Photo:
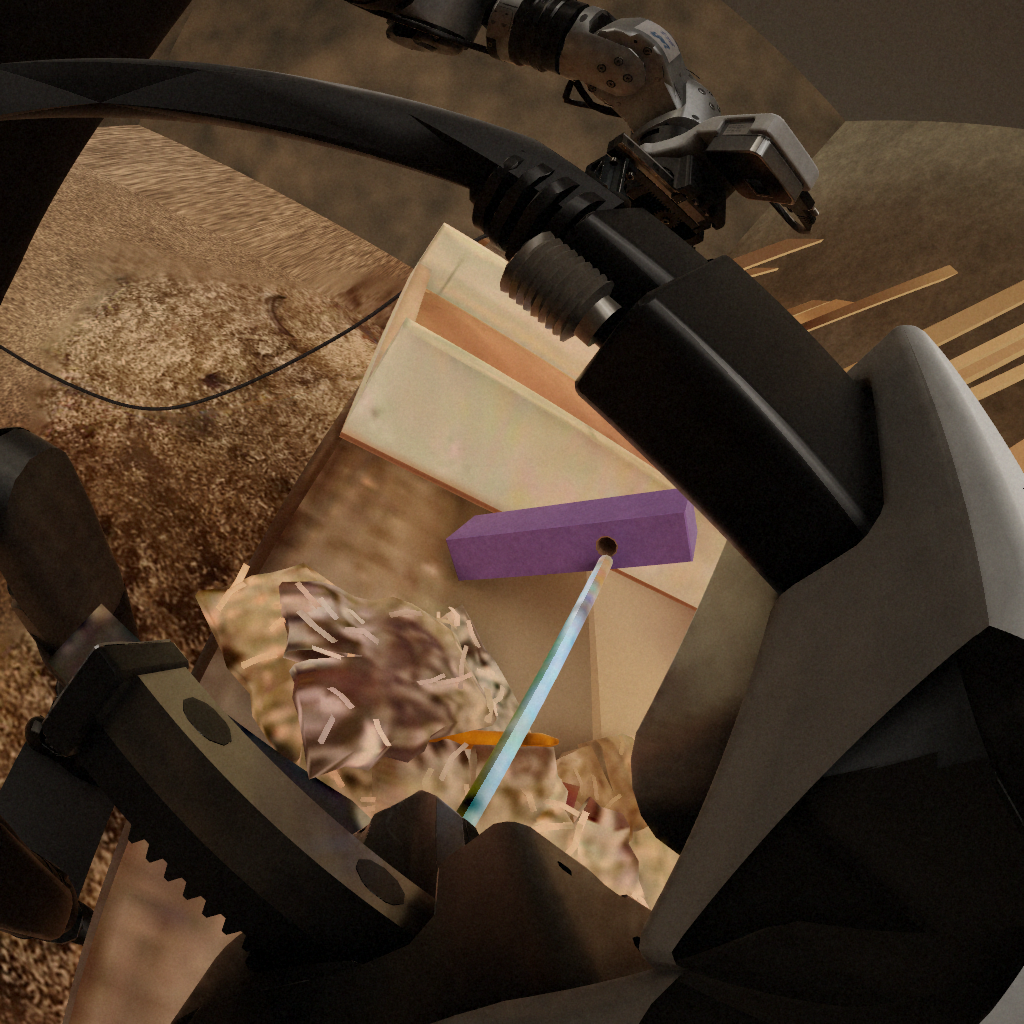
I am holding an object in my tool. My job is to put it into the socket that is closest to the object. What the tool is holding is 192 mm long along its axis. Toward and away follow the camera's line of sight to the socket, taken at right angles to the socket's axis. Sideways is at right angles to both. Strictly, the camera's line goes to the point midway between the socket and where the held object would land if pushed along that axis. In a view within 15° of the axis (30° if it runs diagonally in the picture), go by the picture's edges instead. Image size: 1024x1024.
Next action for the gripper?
Shift the object 2.8 mm to the left and 5.0 mm toward the viewer. Then push it straight in.
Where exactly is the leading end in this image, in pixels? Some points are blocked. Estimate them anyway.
[606, 559]
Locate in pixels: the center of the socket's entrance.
[606, 546]
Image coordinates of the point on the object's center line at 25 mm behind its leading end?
[594, 583]
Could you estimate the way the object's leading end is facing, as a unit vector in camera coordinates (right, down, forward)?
[0.36, -0.32, 0.88]
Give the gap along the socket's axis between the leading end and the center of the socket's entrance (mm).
1.9
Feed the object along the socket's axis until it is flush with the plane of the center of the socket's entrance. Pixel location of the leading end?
[607, 558]
